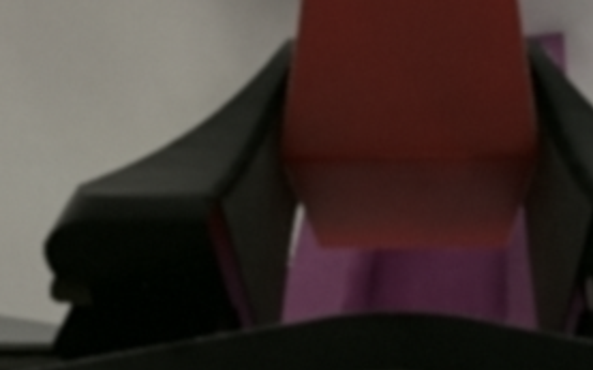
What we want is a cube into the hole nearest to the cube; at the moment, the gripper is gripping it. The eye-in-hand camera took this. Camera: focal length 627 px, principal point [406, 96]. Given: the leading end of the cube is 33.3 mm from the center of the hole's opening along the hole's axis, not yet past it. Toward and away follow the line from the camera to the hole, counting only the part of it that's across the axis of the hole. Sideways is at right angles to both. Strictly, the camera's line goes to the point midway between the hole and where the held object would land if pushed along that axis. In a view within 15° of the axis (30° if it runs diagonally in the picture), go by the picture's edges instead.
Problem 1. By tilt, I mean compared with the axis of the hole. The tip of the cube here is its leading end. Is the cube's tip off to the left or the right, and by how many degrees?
The left, 9.8°
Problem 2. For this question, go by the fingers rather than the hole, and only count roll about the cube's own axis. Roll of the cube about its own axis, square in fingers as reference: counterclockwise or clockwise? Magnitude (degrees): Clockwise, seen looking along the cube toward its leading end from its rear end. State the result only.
0.8 deg counterclockwise
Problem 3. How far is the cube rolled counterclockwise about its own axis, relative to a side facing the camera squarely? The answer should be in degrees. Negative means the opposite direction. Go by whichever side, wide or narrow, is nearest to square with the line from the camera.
-1.4
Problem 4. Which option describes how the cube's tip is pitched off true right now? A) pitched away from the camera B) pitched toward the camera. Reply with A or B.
A
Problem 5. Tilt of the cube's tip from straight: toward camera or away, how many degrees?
Away, 11.2°
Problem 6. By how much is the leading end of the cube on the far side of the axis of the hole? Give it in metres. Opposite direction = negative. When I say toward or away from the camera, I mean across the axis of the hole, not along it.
0.0040
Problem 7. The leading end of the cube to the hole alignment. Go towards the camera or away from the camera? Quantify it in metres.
0.0040 m towards
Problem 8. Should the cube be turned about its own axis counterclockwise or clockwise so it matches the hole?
clockwise
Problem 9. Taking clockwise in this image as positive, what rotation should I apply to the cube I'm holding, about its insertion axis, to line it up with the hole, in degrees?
+5.5°
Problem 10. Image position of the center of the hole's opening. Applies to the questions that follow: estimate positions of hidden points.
[427, 240]
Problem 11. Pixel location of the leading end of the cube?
[412, 160]
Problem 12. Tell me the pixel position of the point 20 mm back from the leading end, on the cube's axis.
[411, 121]
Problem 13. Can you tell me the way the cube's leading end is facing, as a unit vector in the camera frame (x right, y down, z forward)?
[0.02, 0.55, 0.84]
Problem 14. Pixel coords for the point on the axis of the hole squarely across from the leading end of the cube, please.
[398, 181]
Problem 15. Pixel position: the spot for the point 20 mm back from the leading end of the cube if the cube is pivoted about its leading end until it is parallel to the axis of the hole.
[392, 114]
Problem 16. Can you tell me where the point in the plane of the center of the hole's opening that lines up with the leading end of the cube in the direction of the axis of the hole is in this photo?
[439, 221]
